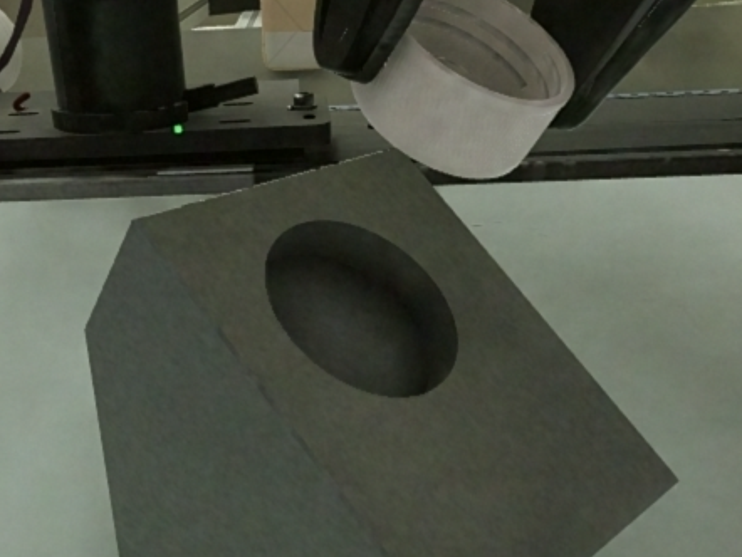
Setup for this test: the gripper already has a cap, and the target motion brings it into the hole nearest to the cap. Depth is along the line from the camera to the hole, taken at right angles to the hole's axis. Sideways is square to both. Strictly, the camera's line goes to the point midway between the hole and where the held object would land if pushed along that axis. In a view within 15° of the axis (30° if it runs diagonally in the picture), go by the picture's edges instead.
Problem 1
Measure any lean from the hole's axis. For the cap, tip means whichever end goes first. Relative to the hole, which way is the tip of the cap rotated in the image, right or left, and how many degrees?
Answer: Right, 5 degrees

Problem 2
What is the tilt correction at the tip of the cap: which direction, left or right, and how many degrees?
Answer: Left, 5°

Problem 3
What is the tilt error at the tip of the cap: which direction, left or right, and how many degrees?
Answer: Right, 5°

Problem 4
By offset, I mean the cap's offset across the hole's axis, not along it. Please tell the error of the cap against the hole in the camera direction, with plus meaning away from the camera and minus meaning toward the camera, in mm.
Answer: +22.0 mm
